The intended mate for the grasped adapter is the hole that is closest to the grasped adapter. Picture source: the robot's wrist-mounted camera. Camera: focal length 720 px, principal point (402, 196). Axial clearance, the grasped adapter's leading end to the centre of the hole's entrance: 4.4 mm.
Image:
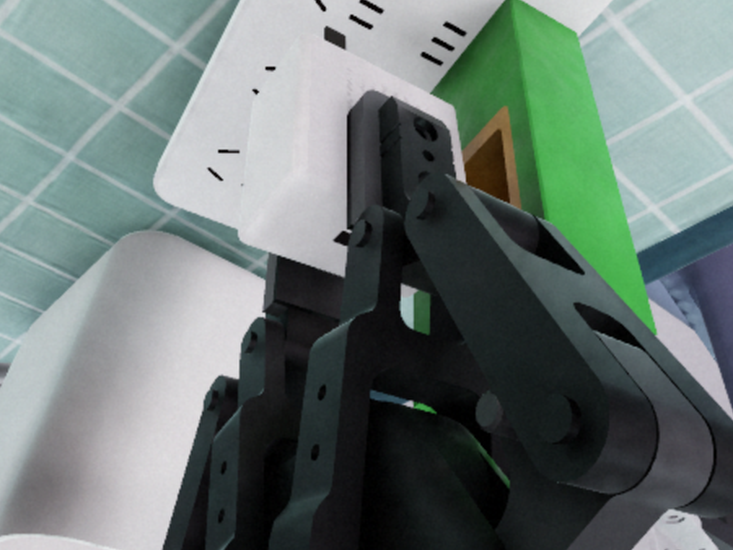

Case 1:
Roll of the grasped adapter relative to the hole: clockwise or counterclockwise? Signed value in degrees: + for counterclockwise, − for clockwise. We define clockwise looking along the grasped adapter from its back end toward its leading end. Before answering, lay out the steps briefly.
Across its leading end, its midline runs from (403, 228) to (467, 169)
Matched to the hole, that would run from (403, 228) to (467, 169)
So it's rolled about 0°
Answer: 0
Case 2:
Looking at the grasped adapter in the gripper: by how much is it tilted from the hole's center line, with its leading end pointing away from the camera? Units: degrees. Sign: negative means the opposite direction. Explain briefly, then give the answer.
Leading end at (434, 200)
30 mm back along its center line: (335, 158)
If it were straight, that would be at (331, 155)
The difference has a component of 3.8 px toward the camera
At about 1.08 px/mm, that's 3.8 / 1.08 = 3.5 mm
Its back end leans asin(3.5 / 30) = 7° that way, so its leading end points away from the camera
Answer: 7
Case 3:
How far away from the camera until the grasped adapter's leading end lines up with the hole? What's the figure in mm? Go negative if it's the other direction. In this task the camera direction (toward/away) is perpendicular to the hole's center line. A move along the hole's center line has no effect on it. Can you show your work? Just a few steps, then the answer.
Leading end at (434, 200), hole at (472, 230)
Gap along the axis ≈ 4.4 mm
Pushed straight in, it lands at (448, 206)
Its miss has a component of 31.5 px away from the camera
Scale that way ≈ 1.77 px/mm
Offset = 31.5 / 1.77 = 17.8 mm
Answer: -17.8
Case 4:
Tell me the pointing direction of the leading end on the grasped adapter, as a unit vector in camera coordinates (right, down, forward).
[0.81, 0.34, 0.47]
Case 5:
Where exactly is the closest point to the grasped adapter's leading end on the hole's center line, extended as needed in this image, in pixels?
(456, 224)
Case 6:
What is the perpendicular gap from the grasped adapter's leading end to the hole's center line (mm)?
18.1
